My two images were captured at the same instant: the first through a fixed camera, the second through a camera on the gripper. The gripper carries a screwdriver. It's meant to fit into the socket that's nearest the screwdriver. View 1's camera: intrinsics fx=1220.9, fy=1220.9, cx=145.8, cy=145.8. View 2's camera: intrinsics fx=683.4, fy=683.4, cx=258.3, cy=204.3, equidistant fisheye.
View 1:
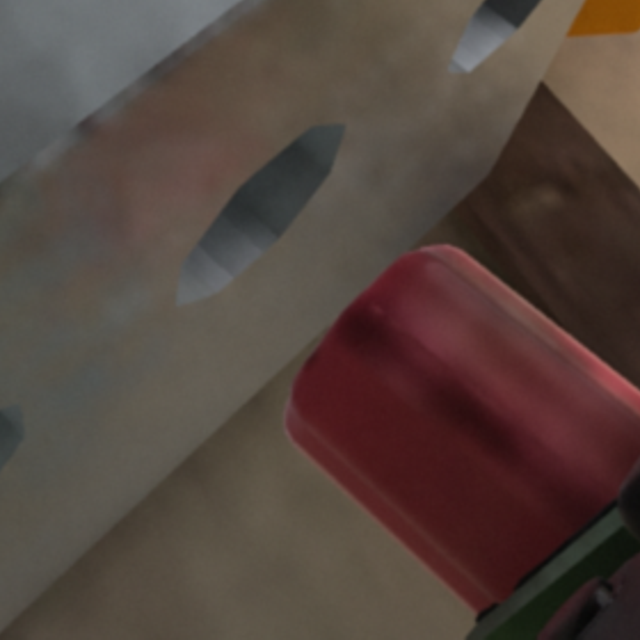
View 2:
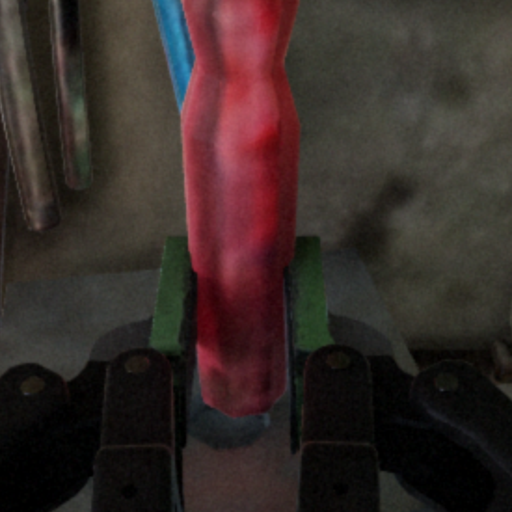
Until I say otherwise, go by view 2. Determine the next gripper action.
Swing the screwdriver's tail end 3 degrees further from the camera, pivoting on its leading end. Move the screwdriver 4.7 mm to the left and 3.4 mm further from the camera. Then push it straight in.
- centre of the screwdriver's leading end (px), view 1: (352, 327)
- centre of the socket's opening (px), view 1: (261, 215)
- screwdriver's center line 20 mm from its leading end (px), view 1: (527, 475)
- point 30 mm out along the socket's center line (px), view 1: (490, 423)
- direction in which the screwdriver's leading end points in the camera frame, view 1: [-0.70, -0.59, 0.39]
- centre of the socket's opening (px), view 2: (226, 415)
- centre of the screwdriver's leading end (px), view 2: (242, 388)
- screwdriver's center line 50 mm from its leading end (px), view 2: (239, 242)
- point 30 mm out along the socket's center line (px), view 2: (224, 340)
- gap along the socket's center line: 15.3 mm
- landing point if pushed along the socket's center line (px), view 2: (243, 424)
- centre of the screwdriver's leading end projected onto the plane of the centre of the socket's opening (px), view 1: (237, 220)
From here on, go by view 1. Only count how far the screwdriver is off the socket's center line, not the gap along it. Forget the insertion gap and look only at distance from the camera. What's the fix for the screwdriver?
Move it away from the camera.
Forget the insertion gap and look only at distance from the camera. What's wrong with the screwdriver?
Too close to the camera.
